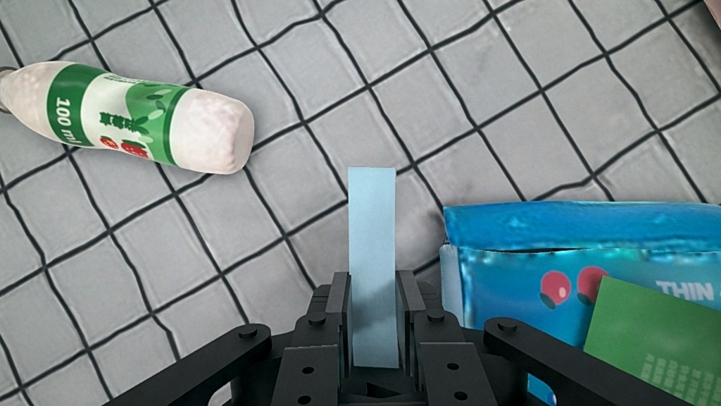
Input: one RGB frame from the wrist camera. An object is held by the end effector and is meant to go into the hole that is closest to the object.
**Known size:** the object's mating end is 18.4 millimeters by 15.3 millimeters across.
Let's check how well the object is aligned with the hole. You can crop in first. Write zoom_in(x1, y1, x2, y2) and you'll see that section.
zoom_in(270, 166, 510, 406)
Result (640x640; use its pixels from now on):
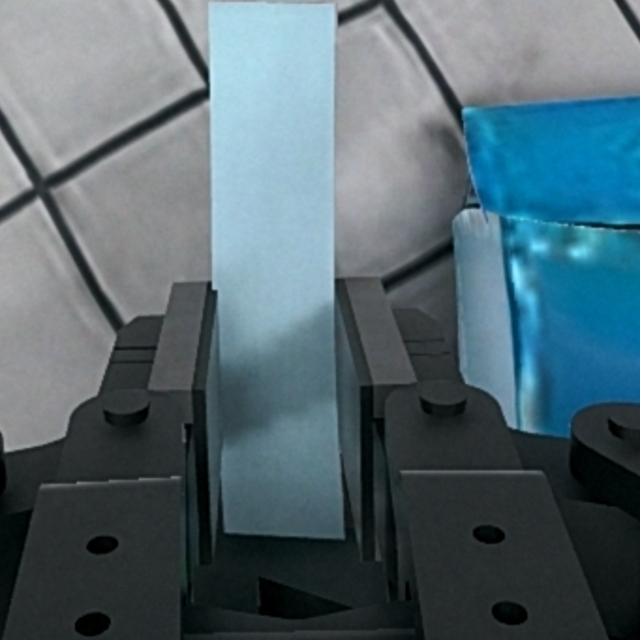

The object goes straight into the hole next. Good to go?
No. Roll the object 6 deg anticlockwise, as seen from its back end. Shift the object 4.3 mm away from the viewer. Then slide it straight in.

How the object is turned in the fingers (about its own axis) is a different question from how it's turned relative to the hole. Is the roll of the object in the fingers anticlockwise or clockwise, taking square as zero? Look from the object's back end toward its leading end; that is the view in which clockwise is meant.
clockwise

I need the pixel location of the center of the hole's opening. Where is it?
(286, 498)

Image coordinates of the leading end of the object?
(286, 505)

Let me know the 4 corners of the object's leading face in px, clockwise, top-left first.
(233, 474), (347, 480), (343, 539), (218, 532)

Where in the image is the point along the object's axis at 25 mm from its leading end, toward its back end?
(282, 348)

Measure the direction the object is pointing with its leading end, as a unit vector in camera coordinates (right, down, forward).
[0.03, 0.98, 0.20]

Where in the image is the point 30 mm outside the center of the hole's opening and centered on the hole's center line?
(279, 313)

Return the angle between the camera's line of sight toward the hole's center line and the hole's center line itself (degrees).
59

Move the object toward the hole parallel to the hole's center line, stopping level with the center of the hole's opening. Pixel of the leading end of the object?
(286, 513)
